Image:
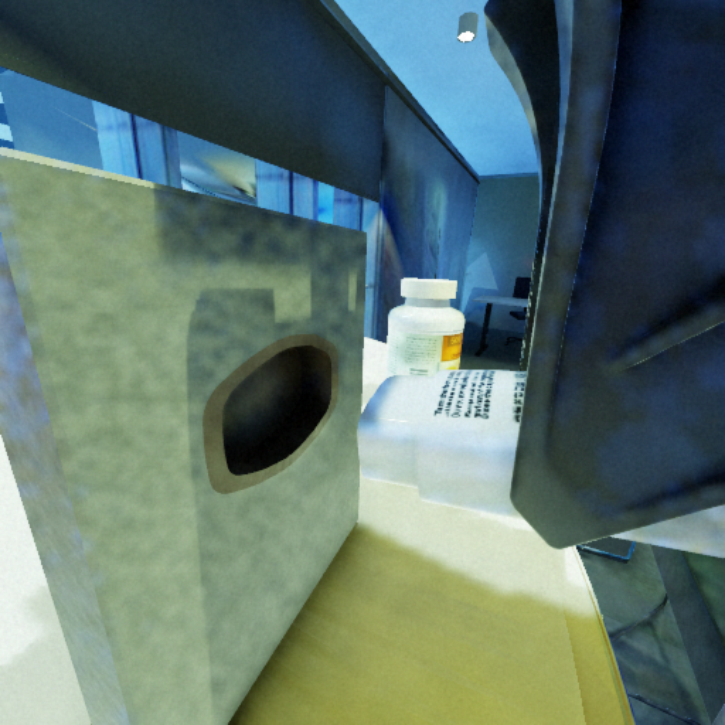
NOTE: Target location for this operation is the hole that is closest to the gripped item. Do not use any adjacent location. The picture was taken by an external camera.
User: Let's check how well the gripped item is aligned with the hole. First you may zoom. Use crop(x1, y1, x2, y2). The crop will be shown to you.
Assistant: crop(110, 310, 510, 710)
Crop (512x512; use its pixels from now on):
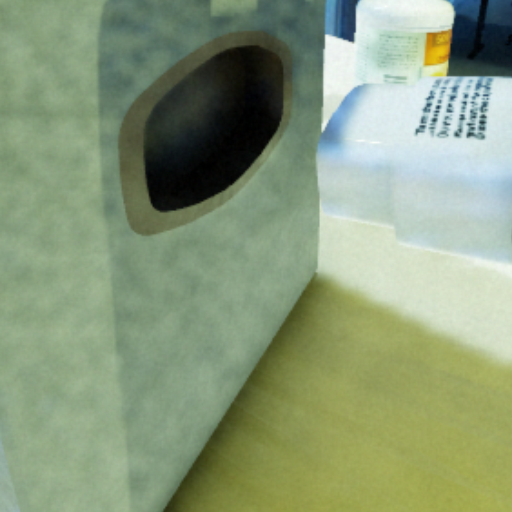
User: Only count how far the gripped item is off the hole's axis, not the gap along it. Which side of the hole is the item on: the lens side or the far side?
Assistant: the far side
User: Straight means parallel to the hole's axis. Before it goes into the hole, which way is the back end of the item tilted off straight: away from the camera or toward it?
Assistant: The back end is tilted 4° toward the camera.
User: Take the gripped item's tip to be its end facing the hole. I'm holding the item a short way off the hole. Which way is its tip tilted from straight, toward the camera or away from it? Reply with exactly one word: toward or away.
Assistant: away
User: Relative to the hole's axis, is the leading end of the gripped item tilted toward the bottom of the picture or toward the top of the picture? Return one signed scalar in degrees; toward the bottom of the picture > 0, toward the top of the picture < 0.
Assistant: 7
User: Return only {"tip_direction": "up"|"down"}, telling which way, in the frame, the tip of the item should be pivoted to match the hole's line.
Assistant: {"tip_direction": "up"}
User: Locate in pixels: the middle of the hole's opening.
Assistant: [229, 120]
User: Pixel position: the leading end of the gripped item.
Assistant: [354, 142]
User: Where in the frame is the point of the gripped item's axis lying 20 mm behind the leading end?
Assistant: [443, 151]
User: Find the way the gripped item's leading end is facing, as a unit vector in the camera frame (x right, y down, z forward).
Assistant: [-0.91, -0.01, 0.42]
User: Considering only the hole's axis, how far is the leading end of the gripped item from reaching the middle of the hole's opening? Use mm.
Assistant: 17.9 mm
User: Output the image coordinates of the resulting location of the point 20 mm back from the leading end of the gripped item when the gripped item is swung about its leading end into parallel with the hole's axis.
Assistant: [442, 162]
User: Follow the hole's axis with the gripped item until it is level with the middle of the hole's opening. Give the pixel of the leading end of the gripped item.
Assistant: [286, 127]
